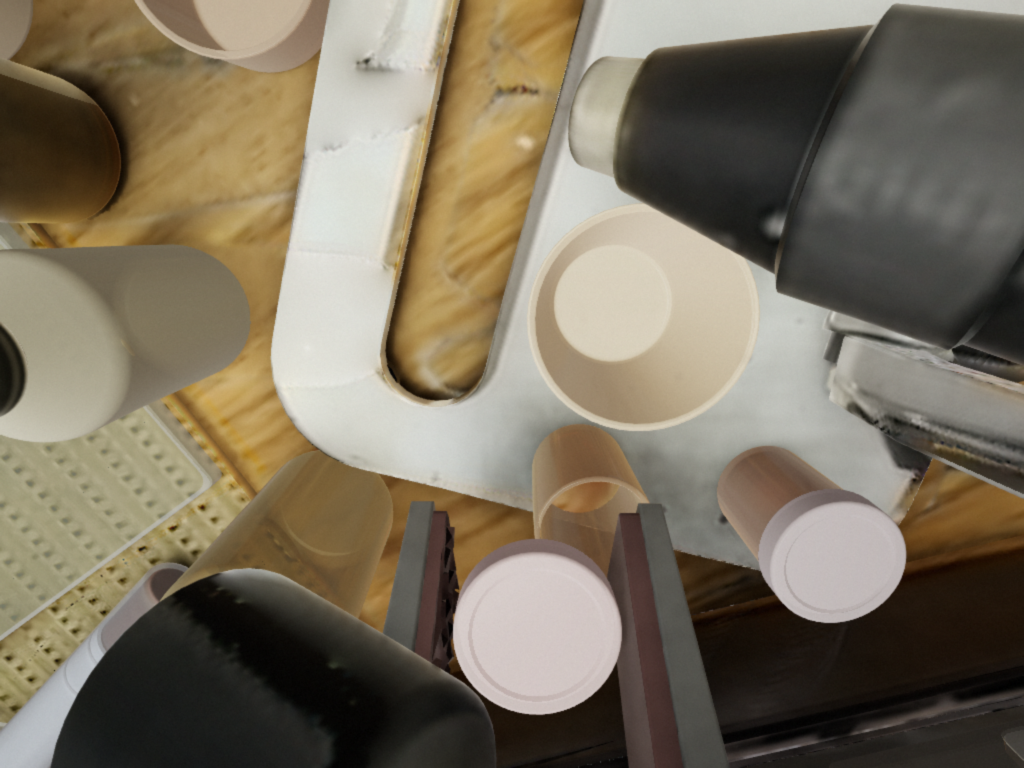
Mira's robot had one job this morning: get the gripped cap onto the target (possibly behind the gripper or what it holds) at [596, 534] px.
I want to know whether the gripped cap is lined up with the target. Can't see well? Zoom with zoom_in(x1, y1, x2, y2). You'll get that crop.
zoom_in(340, 338, 770, 768)
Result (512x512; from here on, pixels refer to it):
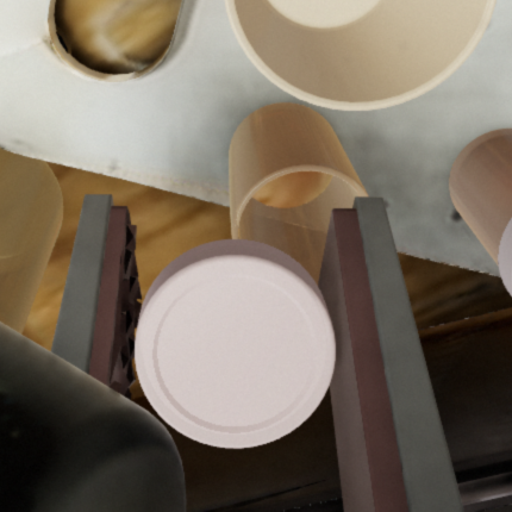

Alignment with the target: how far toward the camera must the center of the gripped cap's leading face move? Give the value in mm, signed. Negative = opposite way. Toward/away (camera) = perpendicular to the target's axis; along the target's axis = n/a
1.7

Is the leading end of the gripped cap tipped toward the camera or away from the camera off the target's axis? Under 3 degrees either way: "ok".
Away

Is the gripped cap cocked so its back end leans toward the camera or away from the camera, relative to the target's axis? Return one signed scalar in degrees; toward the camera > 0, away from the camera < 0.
10
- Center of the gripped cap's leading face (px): (233, 331)
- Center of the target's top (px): (305, 233)
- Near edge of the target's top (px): (294, 165)
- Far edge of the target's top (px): (315, 297)
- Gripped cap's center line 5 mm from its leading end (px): (234, 351)
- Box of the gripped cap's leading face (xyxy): [138, 238, 329, 422]
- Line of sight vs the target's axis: 30 degrees
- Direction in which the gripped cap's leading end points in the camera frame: [0.02, -0.08, 1.00]
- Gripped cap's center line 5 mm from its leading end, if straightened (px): (235, 358)
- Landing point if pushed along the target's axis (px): (228, 256)
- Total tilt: 10 degrees
